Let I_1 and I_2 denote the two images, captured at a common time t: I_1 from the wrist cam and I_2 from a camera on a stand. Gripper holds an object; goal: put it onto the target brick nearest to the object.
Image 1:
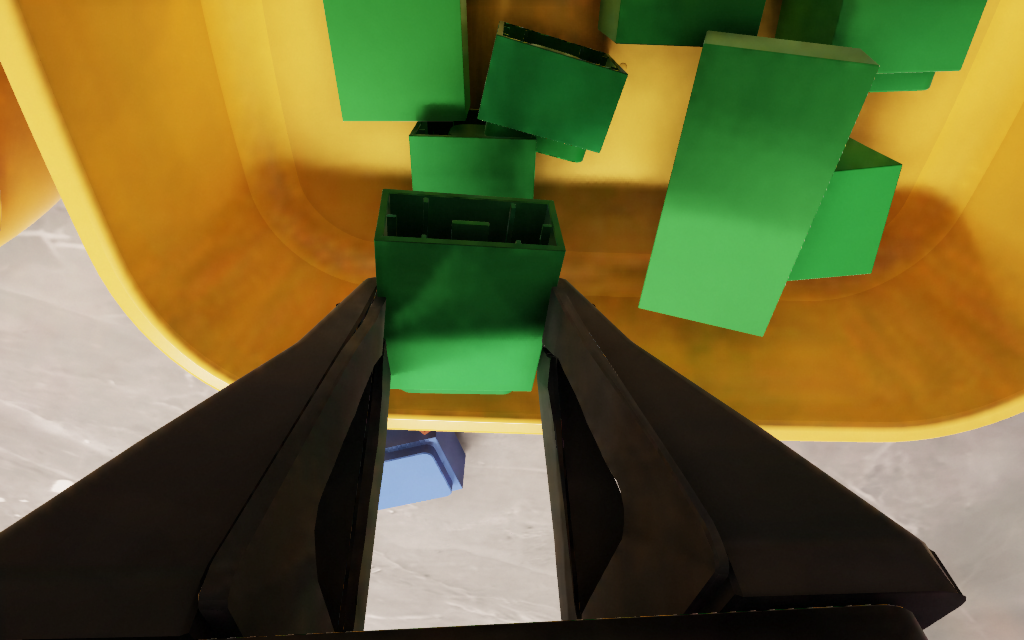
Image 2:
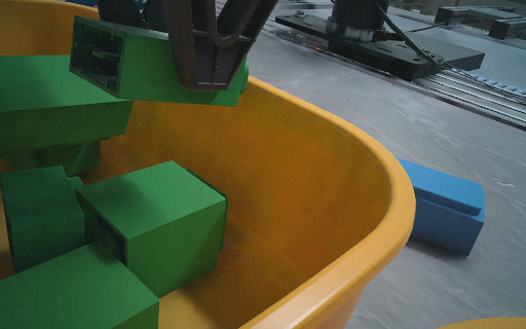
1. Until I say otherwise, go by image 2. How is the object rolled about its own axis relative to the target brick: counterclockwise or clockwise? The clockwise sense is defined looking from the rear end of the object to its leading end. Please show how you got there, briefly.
Across its leading end, its midline runs from [90, 84] to [206, 94]
Matched to the target brick, that would run from [93, 85] to [203, 93]
So it's rolled about 5° clockwise
So: Clockwise

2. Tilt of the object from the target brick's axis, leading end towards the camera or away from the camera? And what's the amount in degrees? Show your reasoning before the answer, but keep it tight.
Leading end at [154, 89]
10 mm back along its center line: [159, 55]
If it were straight, that would be at [155, 56]
The difference has a component of 1.8 px away from the camera
At about 0.98 px/mm, that's 1.8 / 0.98 = 1.8 mm
Its rear end leans asin(1.8 / 10) = 10° that way, so its leading end points towards the camera
So: 10 degrees towards

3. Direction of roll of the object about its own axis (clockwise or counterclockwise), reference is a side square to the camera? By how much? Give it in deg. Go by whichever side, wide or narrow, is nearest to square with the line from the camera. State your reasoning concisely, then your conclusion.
Across its leading end, its midline runs from [90, 84] to [206, 94]
Square to the camera, that would run from [86, 76] to [218, 101]
So it's rolled about 31° counterclockwise
So: 31 degrees counterclockwise

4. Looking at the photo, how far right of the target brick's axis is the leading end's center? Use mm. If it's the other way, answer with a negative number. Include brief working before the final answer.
Leading end at [154, 89], target brick at [152, 193]
Gap along the axis ≈ 36.9 mm
Pushed straight on, it lands at [150, 194]
Its miss has a component of 2.0 px left
Scale that way ≈ 3.06 px/mm
Offset = 2.0 / 3.06 = 0.7 mm
So: -0.7

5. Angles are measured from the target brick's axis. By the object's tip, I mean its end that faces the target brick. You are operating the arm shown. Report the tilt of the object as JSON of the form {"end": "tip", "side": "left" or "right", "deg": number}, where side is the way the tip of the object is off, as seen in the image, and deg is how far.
{"end": "tip", "side": "left", "deg": 6}

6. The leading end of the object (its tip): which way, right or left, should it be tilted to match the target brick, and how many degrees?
Right, 6°

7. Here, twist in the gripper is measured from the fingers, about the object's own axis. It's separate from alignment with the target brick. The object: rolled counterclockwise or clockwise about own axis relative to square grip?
Clockwise
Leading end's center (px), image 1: [463, 273]
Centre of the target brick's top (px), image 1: [473, 210]
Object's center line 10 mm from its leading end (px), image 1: [464, 306]
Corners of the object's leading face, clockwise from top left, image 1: [382, 187], [553, 199], [524, 339], [388, 335]
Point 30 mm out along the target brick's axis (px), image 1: [465, 261]
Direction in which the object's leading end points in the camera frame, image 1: [-0.08, -0.70, 0.71]
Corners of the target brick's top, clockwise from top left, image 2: [73, 188], [171, 159], [227, 198], [126, 239]
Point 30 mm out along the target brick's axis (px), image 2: [156, 111]
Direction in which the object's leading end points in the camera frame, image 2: [-0.22, 0.94, 0.28]
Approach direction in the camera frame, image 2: [-0.15, 0.87, 0.47]
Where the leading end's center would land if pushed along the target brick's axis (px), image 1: [473, 208]

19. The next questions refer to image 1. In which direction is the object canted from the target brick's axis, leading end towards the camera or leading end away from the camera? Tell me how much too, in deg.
10 degrees towards
